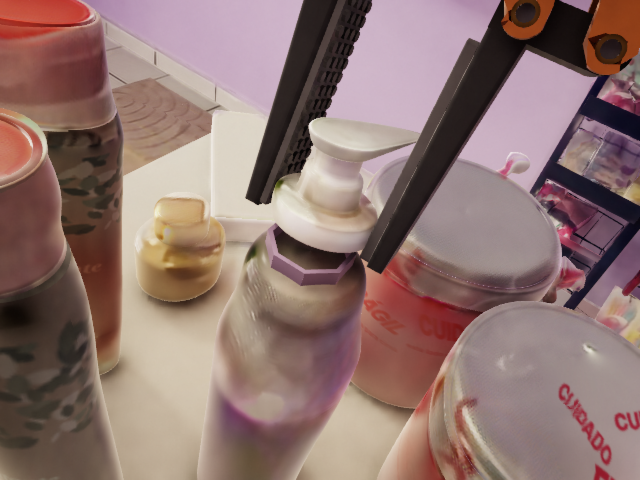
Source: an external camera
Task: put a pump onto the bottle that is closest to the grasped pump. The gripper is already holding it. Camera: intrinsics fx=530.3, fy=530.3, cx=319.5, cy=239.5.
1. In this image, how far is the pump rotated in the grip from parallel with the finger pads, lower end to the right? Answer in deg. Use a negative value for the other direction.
+3
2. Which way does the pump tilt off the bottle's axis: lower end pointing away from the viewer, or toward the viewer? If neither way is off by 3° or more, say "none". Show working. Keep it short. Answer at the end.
If it were straight, the pump would be seen about 51° from end-on
It's seen about 62° from end-on
Its top leans 62 - 51 = 11° away from the viewer, so its lower end points toward the viewer
Final answer: Toward
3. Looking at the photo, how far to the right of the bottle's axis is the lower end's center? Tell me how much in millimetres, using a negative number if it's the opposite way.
+1.1
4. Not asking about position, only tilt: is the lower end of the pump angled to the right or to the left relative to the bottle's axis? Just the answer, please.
Left
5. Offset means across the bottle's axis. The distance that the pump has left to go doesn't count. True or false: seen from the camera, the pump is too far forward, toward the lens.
False
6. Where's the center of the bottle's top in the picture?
(312, 241)
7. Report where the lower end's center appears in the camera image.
(321, 222)
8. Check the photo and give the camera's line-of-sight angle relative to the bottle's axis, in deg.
48
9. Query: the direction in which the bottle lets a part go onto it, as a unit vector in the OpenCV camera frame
[-0.21, 0.72, 0.66]
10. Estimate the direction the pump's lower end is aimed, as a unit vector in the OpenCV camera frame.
[-0.29, 0.81, 0.50]
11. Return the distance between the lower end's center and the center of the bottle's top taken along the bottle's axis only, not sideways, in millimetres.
3.4
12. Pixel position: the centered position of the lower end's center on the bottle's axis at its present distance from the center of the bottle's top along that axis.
(315, 232)
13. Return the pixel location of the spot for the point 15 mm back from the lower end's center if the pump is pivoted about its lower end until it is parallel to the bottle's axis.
(333, 181)
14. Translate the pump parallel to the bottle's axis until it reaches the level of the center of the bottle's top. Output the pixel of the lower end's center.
(319, 230)
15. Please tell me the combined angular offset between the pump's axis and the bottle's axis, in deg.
11
